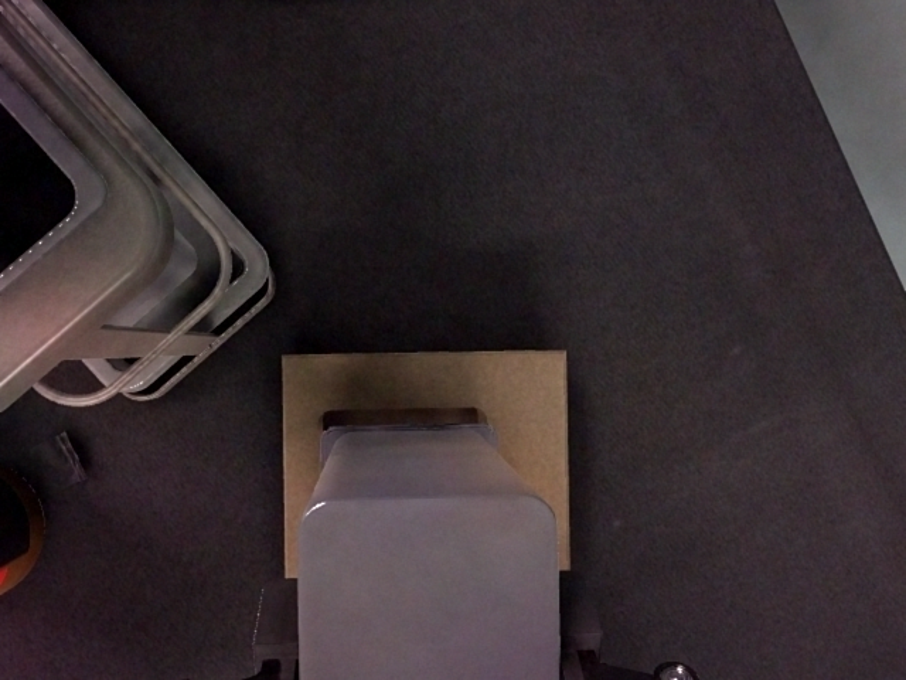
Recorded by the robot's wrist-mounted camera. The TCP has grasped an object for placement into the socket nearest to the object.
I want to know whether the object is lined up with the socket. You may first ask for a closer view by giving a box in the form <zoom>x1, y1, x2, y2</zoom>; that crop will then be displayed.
<zoom>180, 210, 650, 680</zoom>
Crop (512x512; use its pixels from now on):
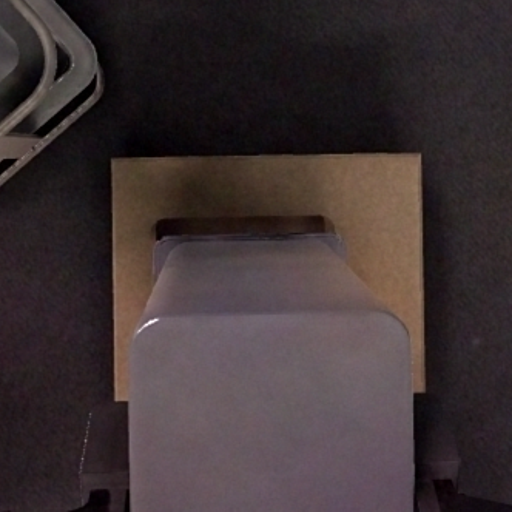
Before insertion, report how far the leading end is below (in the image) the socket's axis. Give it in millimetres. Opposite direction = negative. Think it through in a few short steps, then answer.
Leading end at (251, 353), socket at (244, 330)
Gap along the axis ≈ 20.9 mm
Pushed straight in, it lands at (249, 338)
Its miss has a component of 8.1 px toward the bottom of the picture
Scale that way ≈ 3.5 px/mm
Offset = 8.1 / 3.5 = 2.3 mm
So: 2.3
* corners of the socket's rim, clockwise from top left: (149, 218), (334, 214), (338, 441), (153, 448)
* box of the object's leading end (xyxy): [153, 231, 349, 476]
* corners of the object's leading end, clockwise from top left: (153, 235), (345, 231), (349, 469), (156, 476)
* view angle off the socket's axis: 10°
